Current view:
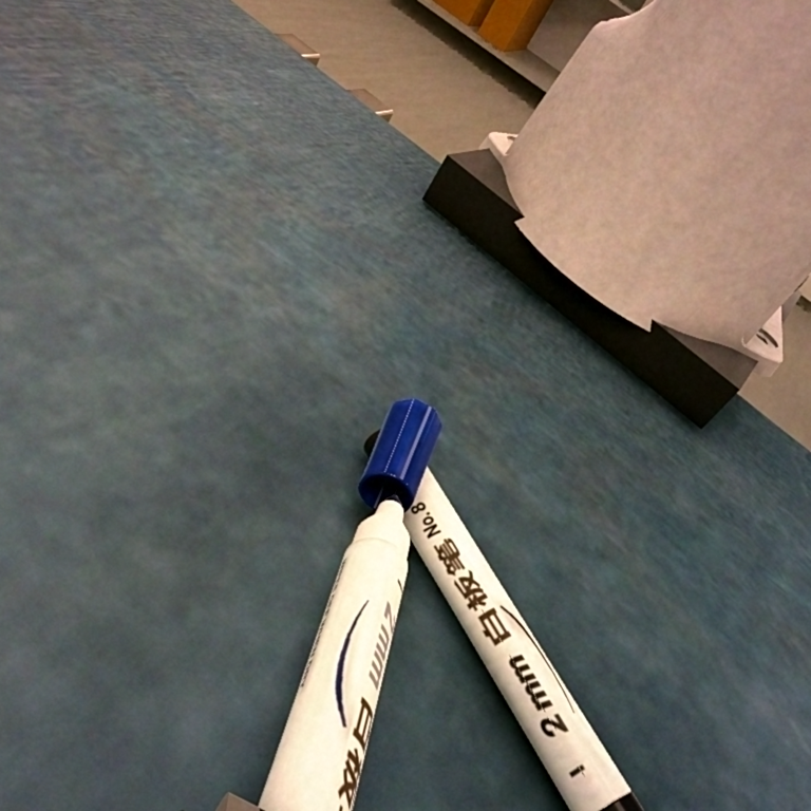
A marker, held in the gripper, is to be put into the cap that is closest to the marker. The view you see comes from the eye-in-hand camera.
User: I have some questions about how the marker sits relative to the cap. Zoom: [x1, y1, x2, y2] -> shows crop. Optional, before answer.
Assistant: [340, 440, 530, 630]
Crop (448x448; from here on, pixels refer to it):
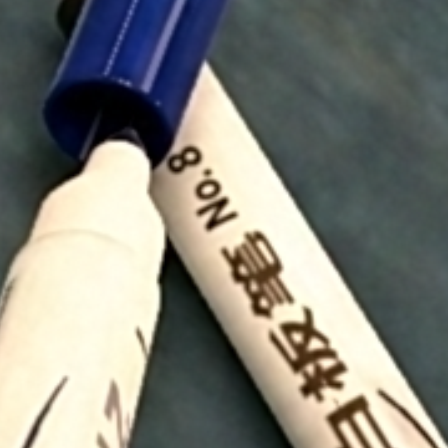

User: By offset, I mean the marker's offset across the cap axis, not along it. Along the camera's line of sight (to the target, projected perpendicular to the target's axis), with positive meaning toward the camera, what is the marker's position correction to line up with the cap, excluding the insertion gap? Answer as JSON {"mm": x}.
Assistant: {"mm": -2.9}

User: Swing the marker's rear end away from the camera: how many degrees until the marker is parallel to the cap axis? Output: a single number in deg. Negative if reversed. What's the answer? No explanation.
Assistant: 11.5

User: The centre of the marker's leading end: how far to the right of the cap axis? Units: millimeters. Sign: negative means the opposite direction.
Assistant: 2.4

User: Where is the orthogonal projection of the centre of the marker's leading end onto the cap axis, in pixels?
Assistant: [101, 143]

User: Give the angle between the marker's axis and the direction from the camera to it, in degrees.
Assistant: 35.7°

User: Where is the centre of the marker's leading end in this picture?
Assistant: [128, 134]

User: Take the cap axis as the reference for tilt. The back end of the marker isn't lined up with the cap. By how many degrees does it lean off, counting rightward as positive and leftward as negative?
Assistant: +2.7°

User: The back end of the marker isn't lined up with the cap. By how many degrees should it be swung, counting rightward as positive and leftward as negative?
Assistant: -2.7°

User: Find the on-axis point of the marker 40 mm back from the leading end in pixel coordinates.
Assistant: [56, 387]

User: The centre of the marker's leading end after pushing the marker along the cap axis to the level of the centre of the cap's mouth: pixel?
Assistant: [134, 118]

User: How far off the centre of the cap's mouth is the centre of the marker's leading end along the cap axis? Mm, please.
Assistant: 2.5 mm

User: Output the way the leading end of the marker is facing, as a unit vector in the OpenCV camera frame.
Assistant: [0.15, -0.47, 0.87]

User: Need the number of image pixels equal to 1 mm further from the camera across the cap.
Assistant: 6.3

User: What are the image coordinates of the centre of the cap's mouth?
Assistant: [107, 127]
